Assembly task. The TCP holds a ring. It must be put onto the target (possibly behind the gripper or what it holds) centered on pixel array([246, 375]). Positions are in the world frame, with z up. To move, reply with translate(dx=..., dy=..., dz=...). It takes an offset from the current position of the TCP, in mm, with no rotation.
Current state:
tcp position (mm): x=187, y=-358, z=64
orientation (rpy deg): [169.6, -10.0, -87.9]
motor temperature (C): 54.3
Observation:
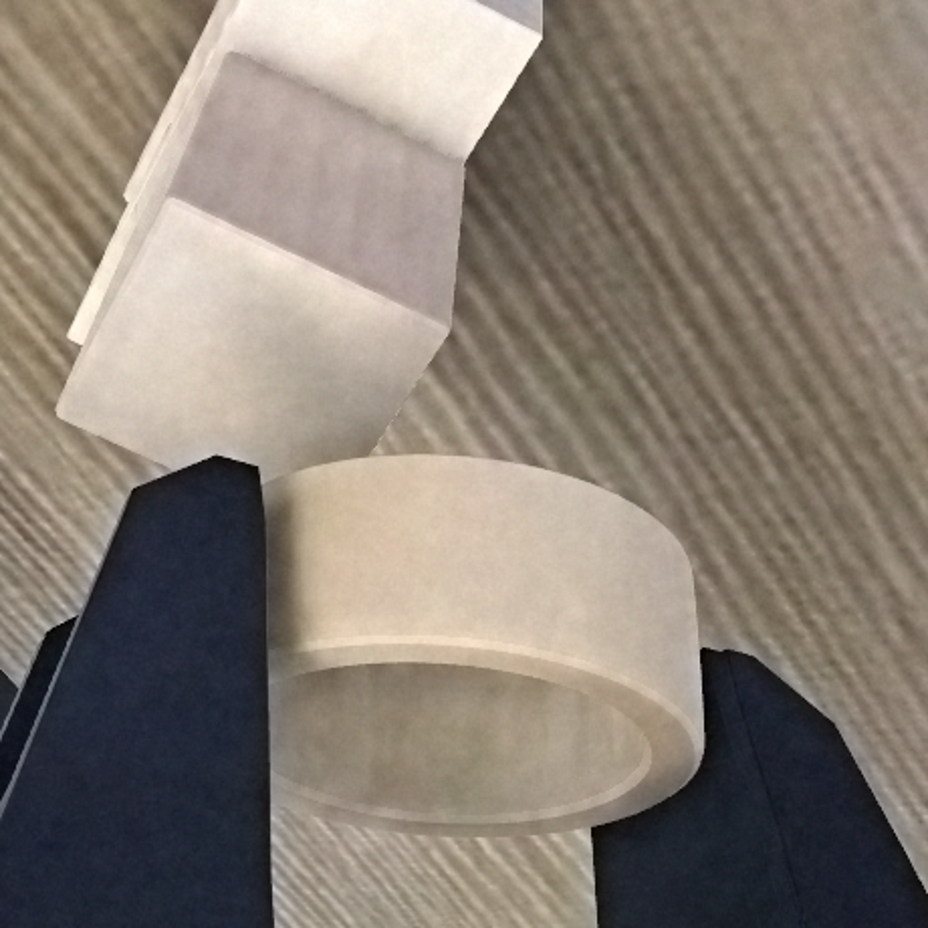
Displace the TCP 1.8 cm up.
translate(dx=0, dy=0, dz=18)
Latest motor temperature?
54.3 C
